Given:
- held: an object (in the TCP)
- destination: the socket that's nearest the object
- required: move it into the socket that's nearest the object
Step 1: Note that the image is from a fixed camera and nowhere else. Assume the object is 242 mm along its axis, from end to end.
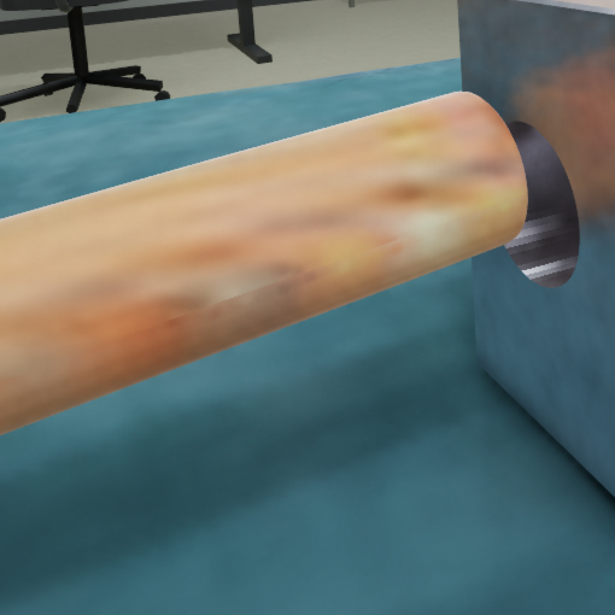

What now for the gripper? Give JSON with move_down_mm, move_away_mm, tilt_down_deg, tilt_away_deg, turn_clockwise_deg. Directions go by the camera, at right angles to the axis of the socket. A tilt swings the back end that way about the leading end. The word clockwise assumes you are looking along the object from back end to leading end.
{"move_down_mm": 7.7, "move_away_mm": -0.5, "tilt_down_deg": -5, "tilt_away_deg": 2, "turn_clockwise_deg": 0}
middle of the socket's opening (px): (528, 204)
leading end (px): (484, 165)
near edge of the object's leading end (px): (524, 154)
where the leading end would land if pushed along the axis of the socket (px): (516, 159)
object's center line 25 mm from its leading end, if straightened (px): (343, 195)
